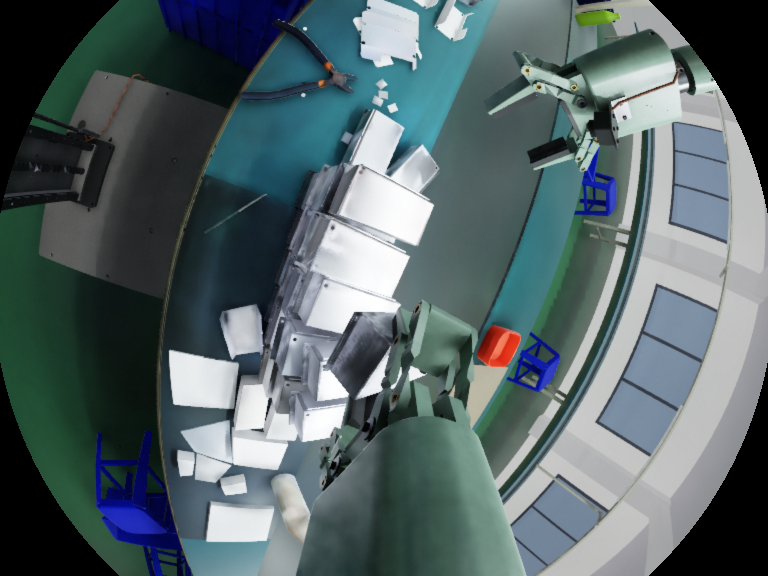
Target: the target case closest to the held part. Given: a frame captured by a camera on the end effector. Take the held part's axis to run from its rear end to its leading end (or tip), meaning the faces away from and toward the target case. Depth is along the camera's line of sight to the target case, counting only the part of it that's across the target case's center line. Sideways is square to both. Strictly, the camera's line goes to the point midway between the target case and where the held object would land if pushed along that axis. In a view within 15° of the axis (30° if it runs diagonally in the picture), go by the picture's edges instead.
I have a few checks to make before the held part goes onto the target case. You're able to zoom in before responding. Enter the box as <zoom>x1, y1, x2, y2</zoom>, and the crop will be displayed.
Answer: <zoom>250, 230, 480, 460</zoom>
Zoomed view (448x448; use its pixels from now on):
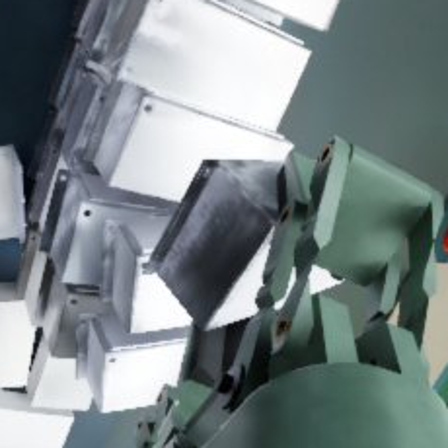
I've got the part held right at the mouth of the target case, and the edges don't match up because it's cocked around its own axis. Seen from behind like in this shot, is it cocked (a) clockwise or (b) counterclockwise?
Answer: b
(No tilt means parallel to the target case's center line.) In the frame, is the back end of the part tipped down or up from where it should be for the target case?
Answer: down
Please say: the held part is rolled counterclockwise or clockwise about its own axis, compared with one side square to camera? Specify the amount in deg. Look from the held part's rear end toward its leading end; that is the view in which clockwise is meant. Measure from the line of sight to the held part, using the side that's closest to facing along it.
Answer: 28° counterclockwise
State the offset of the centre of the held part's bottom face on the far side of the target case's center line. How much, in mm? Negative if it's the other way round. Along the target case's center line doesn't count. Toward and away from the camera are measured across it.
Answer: -9.9
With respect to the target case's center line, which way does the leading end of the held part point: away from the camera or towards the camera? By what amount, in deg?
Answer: 22° towards
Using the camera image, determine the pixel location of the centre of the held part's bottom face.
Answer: x=265, y=211
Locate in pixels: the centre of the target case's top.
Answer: x=207, y=165
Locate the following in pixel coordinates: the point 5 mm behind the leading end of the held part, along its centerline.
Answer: x=273, y=218
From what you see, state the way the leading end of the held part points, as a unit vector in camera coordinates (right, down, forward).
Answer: [-0.64, -0.55, 0.54]
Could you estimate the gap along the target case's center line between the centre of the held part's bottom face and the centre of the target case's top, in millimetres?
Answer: 68.4
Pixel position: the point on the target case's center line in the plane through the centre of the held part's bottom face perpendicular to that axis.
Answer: x=273, y=226
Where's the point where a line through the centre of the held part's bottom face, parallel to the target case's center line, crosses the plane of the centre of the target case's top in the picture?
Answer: x=199, y=151
